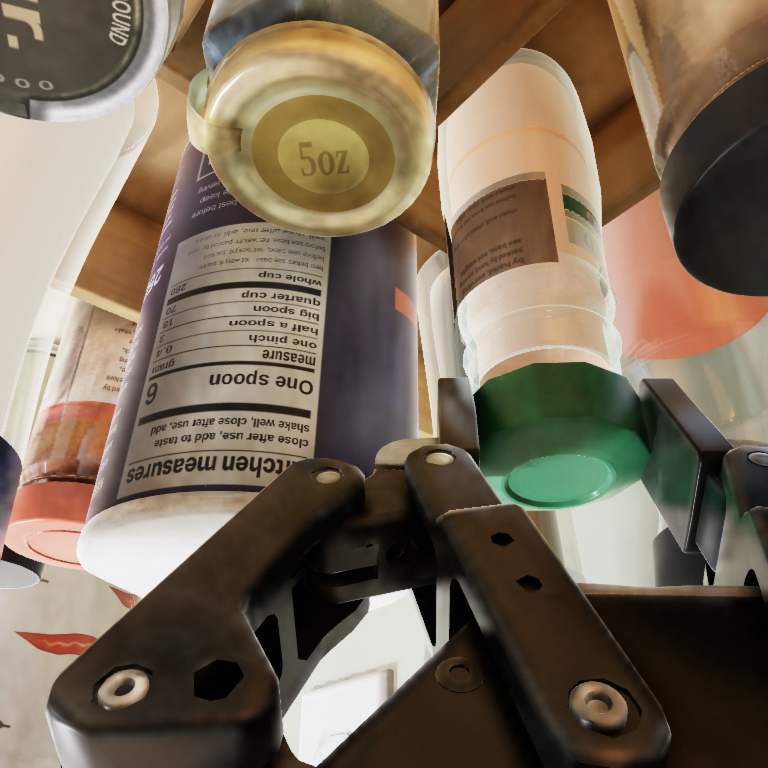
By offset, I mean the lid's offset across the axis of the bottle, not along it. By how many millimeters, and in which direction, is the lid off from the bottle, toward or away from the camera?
2.0 mm away from the camera

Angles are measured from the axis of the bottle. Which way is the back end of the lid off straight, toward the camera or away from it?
Toward the camera, by 5°.

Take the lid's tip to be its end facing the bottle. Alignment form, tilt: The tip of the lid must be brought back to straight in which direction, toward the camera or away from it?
The tip must be brought back 5° toward the camera.
